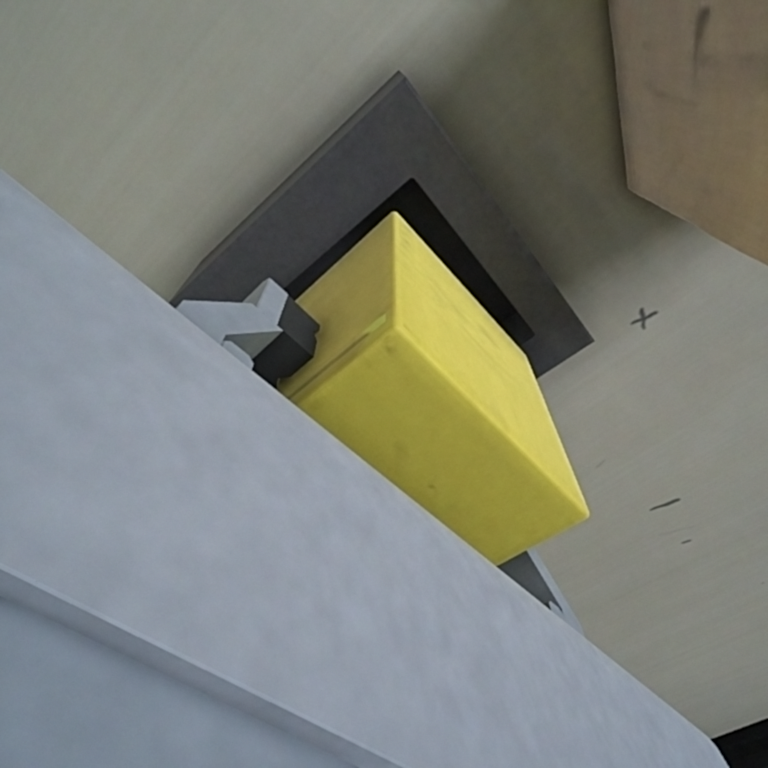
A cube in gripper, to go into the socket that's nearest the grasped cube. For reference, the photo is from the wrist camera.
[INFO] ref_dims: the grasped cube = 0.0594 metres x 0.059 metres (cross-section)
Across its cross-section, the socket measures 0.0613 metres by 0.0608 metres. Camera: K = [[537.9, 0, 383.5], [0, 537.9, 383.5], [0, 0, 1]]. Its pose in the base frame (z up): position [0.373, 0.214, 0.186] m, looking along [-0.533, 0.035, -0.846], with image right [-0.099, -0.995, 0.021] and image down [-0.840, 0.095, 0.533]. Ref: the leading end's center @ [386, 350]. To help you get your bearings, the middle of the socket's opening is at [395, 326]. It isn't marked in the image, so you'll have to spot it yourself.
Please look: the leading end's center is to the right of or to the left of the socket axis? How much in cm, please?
0.3 cm left
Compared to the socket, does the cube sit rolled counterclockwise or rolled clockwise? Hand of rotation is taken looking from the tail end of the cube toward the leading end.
counterclockwise
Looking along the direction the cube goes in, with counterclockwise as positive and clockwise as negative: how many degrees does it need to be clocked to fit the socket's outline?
-3°
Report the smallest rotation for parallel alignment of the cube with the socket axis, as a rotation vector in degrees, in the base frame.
[2, 1, 0]
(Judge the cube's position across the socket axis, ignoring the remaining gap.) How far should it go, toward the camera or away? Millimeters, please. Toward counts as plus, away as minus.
+5 mm
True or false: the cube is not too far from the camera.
False
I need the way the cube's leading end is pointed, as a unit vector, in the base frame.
[0.02, -0.03, -1.00]
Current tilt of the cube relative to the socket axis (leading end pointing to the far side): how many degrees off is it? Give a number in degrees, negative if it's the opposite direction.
-1
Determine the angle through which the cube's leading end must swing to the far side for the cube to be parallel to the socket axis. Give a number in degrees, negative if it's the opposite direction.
1
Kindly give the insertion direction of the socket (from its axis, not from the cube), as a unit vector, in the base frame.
[0.00, 0.00, -1.00]
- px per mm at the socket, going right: 3.3
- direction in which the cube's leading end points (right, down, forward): [0.01, -0.56, 0.83]
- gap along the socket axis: 0.6 cm
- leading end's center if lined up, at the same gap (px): [396, 334]
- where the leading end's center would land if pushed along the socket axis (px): [386, 341]
